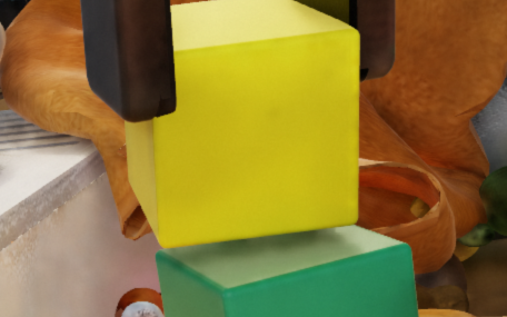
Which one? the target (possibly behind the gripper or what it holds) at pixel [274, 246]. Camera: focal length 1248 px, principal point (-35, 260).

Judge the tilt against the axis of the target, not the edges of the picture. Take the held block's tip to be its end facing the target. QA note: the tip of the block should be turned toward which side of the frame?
Right

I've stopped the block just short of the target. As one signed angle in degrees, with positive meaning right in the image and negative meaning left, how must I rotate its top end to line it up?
-6°

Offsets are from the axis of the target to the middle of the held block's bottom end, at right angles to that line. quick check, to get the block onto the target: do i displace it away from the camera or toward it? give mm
toward the camera, 5.7 mm

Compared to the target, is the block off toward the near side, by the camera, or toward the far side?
Toward the far side, 5.7 mm.

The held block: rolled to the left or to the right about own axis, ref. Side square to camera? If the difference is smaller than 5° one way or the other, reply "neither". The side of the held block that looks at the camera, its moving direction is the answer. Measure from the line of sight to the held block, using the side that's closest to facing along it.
right

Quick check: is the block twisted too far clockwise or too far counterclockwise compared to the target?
clockwise

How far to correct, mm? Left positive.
-4.8 mm

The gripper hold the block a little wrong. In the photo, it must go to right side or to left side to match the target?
Right side

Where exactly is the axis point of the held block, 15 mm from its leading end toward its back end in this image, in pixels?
(233, 112)

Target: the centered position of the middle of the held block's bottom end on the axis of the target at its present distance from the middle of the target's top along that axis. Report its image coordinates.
(269, 208)

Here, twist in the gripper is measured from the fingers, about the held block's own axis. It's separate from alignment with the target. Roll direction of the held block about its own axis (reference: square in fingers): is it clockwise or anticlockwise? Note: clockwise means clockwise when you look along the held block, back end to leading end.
clockwise

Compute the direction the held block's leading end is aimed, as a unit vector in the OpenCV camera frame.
[0.12, 0.91, 0.40]

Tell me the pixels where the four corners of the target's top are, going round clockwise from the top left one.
(152, 249), (317, 209), (412, 242), (224, 290)

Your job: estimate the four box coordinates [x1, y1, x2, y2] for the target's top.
[152, 209, 412, 290]

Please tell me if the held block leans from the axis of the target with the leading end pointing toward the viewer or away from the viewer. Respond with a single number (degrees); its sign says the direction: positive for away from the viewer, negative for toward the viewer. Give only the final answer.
8

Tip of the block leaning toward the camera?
No

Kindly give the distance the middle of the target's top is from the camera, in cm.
19.6 cm

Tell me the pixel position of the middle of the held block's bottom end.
(236, 204)
